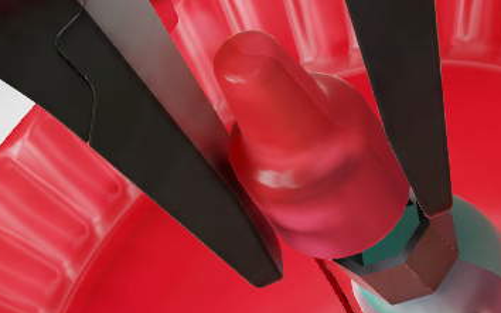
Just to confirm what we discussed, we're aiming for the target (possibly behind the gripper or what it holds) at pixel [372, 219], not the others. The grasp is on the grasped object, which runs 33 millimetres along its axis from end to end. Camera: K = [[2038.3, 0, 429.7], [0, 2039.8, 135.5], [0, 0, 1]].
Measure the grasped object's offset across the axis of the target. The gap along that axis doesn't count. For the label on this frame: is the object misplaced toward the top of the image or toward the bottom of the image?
Top
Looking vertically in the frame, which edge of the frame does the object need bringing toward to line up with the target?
The bottom edge
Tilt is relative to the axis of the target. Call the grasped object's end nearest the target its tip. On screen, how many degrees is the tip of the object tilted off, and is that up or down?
13°, down
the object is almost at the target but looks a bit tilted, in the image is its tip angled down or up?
its tip is angled down.
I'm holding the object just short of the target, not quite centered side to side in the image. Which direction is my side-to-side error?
Leftward.
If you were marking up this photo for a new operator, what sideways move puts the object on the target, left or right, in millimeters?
Right, 3 mm
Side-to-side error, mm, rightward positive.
-3 mm
